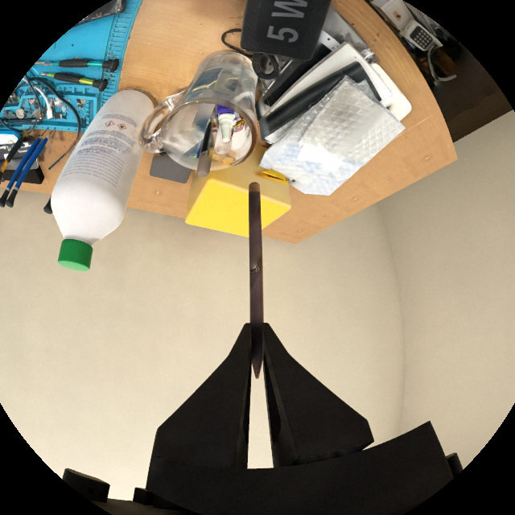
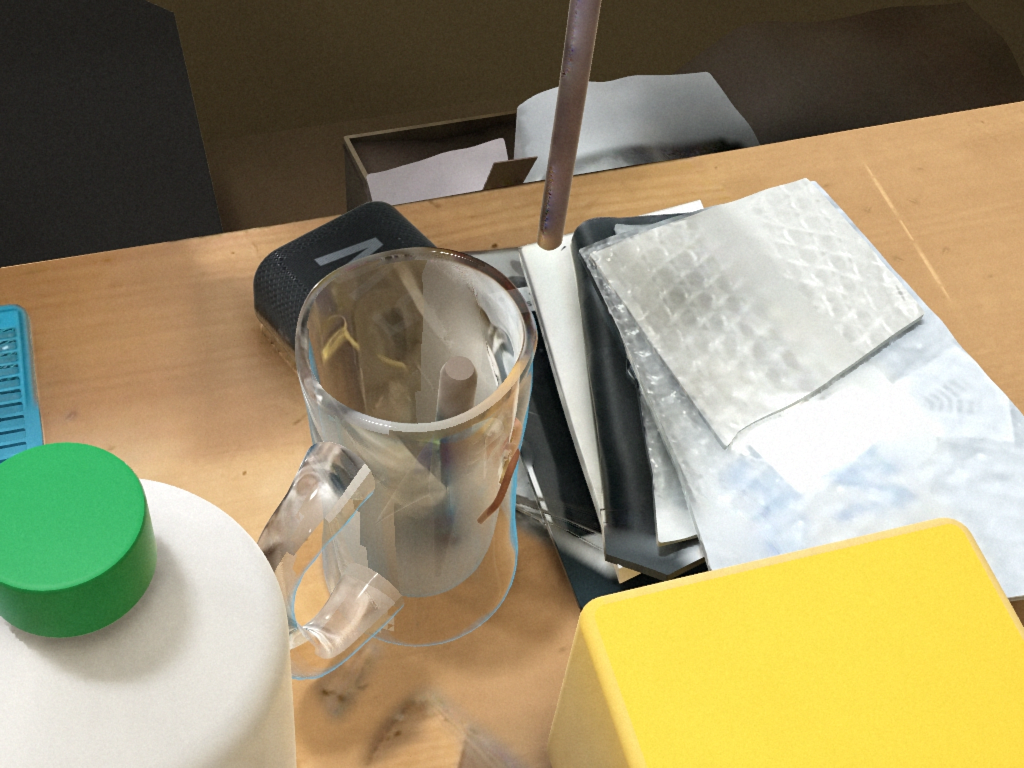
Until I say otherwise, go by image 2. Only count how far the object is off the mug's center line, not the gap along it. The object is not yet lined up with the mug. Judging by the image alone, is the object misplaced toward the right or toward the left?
Toward the right

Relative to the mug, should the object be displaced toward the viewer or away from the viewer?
Toward the viewer

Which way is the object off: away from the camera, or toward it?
away
